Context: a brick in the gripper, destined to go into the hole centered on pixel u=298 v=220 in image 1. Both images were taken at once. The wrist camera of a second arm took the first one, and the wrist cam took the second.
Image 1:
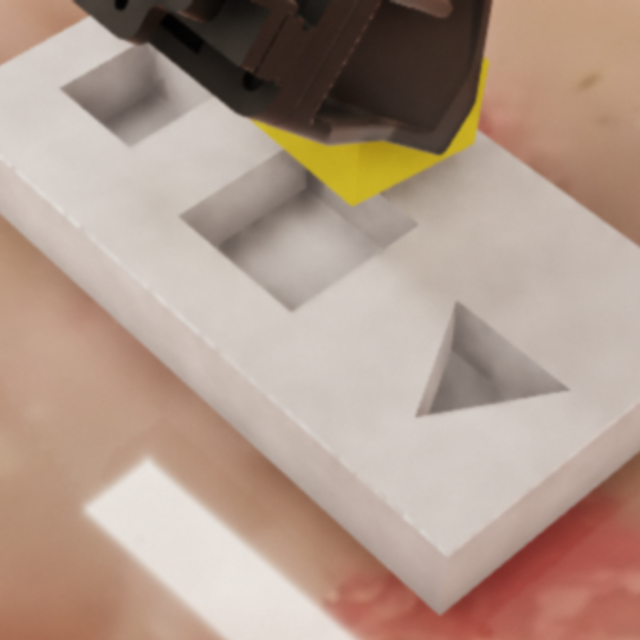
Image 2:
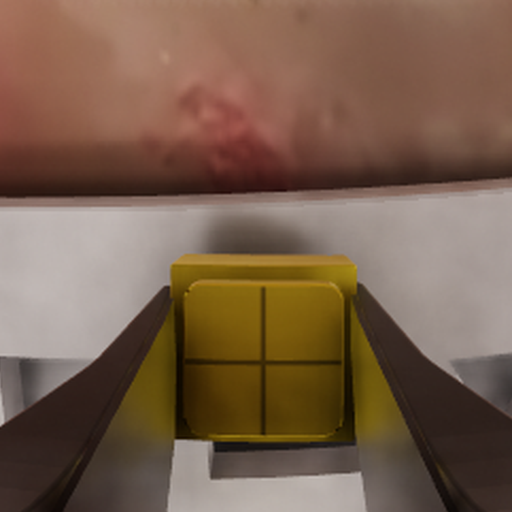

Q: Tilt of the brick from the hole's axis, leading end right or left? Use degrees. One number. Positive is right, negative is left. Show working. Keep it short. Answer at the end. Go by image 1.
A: Leading end at (361,130)
10 mm back along its center line: (365,88)
If it were straight, that would be at (362,90)
The difference has a component of 3.4 px right
At about 5.27 px/mm, that's 3.4 / 5.27 = 0.6 mm
Its rear end leans asin(0.6 / 10) = 3° that way, so its leading end points left
=> -3
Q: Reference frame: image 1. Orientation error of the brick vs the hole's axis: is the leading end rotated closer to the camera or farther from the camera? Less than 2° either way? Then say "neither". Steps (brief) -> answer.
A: If it were straight, the brick would be seen about 48° from end-on
It's seen about 52° from end-on
Its rear end leans 52 - 48 = 4° farther from the camera, so its leading end points closer to the camera
=> Closer
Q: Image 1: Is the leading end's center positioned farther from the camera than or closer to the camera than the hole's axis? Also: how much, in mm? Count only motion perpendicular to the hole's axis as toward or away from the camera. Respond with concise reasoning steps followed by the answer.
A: Image 1: leading end at (361,130), hole at (298,220)
Image 2: leading end at (264,334), hole at (283,408)
Let g be the gap along the axis, d the offset away from image 1's camera, and s the offset to the right in image 1
s ≈ 12.1 mm
In image 1 it looks 16.9 mm out along the axis: 0.7 g + 0.71 d - 0.02 s = 16.9
In image 2 it looks -14.8 mm out along the axis: 0.37 g - 0.64 d - 0.67 s = -14.8
Solving: g = 8.8 mm, d = 15.5 mm
=> 15.5 mm farther
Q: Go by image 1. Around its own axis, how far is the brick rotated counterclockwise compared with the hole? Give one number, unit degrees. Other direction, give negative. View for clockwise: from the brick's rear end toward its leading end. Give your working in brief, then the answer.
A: Across its leading end, its midline runs from (298,161) to (421,101)
Matched to the hole, that would run from (300,163) to (418,99)
So it's rolled about 3° clockwise
=> -3
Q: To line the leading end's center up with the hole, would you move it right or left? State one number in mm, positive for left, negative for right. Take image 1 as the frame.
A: 12.1
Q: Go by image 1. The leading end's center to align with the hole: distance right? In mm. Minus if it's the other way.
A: -12.1
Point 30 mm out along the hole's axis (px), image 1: (296,99)
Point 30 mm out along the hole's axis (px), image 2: (287,470)
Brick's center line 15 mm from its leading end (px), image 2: (263,351)
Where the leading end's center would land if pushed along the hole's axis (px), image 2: (264,323)
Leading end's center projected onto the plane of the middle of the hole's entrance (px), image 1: (360,164)
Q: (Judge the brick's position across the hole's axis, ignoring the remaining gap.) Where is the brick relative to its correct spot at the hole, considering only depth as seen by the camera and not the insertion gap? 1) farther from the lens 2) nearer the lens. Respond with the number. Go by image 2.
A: 2
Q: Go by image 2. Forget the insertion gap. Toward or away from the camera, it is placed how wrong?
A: Too much toward the camera
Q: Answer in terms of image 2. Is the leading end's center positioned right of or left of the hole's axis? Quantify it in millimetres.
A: 3.3 mm left
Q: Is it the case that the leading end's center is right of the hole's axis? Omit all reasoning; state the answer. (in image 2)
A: No
